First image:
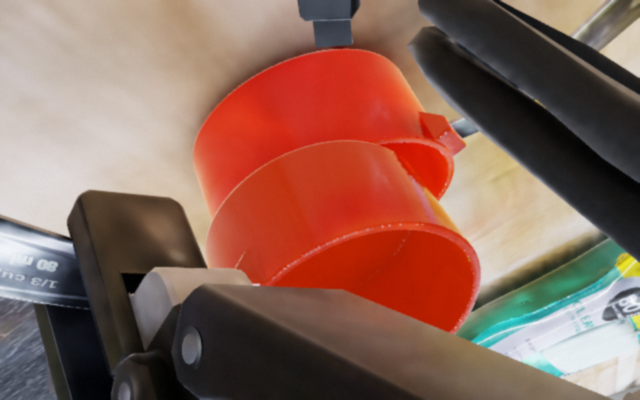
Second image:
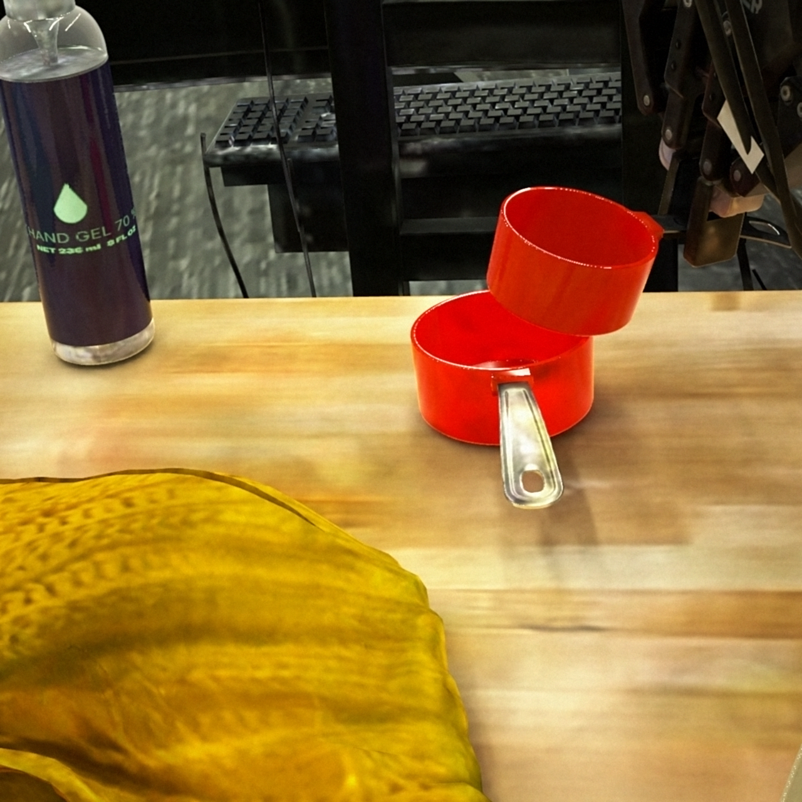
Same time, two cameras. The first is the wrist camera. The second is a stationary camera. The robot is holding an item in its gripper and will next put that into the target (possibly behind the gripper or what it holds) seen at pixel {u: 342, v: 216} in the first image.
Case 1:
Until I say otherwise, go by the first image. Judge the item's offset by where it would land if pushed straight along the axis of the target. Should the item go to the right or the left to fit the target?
It should go to the right.
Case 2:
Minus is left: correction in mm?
8.2 mm
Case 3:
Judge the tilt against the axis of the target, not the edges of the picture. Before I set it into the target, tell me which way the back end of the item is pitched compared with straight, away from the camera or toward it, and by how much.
Toward the camera by 16.7°
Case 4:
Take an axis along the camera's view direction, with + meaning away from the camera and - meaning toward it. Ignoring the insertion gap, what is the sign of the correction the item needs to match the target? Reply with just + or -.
+
